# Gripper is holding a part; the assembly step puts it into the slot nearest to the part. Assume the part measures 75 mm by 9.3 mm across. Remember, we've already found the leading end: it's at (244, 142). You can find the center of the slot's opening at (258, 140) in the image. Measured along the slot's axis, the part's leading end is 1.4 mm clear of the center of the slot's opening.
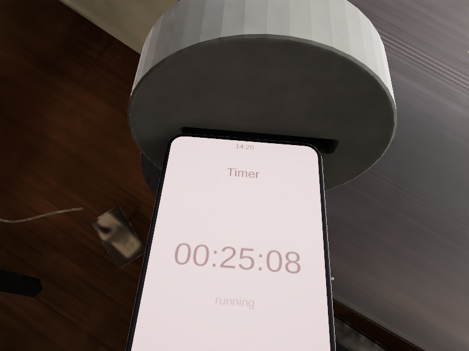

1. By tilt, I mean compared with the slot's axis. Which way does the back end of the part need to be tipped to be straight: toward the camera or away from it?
The back end needs to be tipped away from the camera.

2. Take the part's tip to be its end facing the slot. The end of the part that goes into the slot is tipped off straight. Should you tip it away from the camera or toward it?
toward

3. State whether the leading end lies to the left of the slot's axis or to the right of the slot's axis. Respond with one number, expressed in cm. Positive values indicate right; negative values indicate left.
-0.69

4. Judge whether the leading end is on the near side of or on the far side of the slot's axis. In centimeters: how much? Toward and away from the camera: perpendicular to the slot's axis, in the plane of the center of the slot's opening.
far side, 0.01 cm

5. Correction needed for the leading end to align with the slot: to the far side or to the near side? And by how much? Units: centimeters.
near side, 0.01 cm
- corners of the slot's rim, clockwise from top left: (179, 126), (340, 139), (333, 154), (181, 141)
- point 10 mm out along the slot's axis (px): (258, 157)
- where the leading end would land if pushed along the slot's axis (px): (244, 140)
